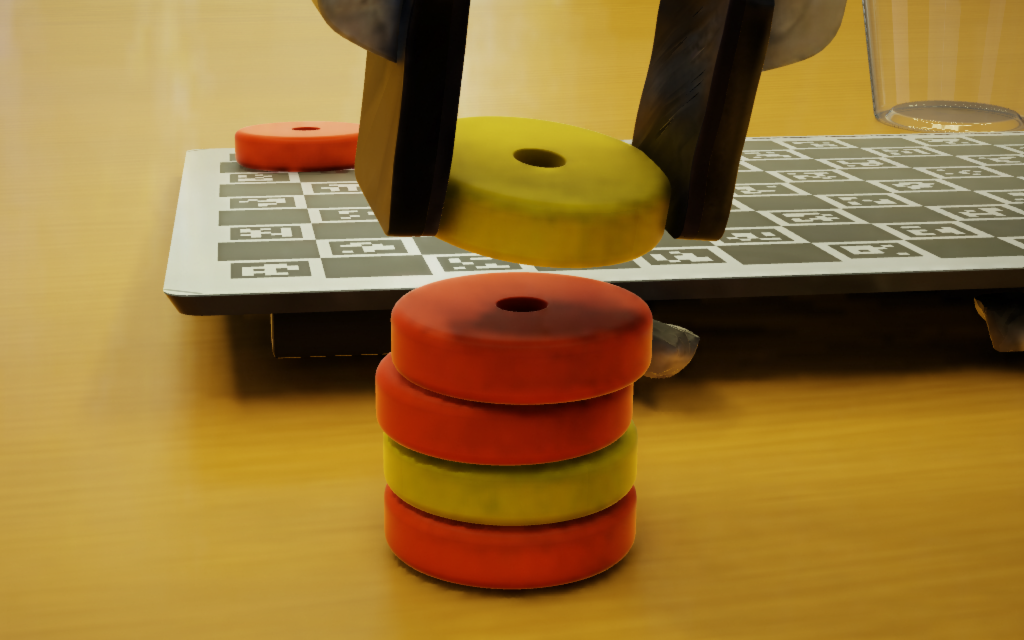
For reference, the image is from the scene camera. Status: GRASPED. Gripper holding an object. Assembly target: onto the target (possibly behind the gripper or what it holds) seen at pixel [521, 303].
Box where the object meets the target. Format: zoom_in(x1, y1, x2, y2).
zoom_in(330, 50, 820, 540)
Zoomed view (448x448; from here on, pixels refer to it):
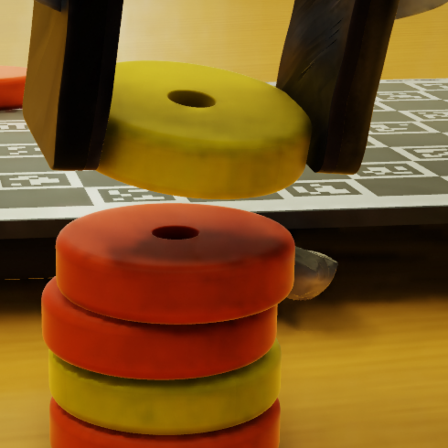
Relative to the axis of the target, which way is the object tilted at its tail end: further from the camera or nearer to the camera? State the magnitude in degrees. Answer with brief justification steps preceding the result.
If it were straight, the object would be seen about 76° from end-on
It's seen about 69° from end-on
Its tail end leans 76 - 69 = 7° nearer to the camera, so its lower end points further from the camera
=> nearer, 7°
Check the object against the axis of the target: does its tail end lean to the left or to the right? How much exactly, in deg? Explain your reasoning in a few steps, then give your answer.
Lower end at [183, 153]
10 mm back along its center line: [192, 93]
If it were straight, that would be at [184, 90]
The difference has a component of 8.5 px to the right
At about 6.51 px/mm, that's 8.5 / 6.51 = 1.3 mm
Its tail end leans asin(1.3 / 10) = 7° that way, so its lower end points to the left
=> right, 7°
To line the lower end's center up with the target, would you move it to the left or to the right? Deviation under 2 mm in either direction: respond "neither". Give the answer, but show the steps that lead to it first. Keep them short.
Lower end at [183, 153], target at [175, 232]
Gap along the axis ≈ 13.0 mm
Pushed straight on, it lands at [182, 234]
Its miss has a component of 7.0 px to the right
Scale that way ≈ 6.32 px/mm
Offset = 7.0 / 6.32 = 1.1 mm
=> neither
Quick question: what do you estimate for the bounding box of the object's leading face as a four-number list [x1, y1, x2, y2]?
[62, 110, 303, 203]
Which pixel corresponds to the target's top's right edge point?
[294, 233]
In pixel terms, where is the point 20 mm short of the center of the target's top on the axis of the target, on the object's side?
[176, 108]
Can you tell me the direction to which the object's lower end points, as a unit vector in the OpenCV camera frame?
[-0.14, 0.90, 0.41]
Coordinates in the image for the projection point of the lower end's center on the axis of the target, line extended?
[176, 152]
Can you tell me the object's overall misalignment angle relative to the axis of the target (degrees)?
10°
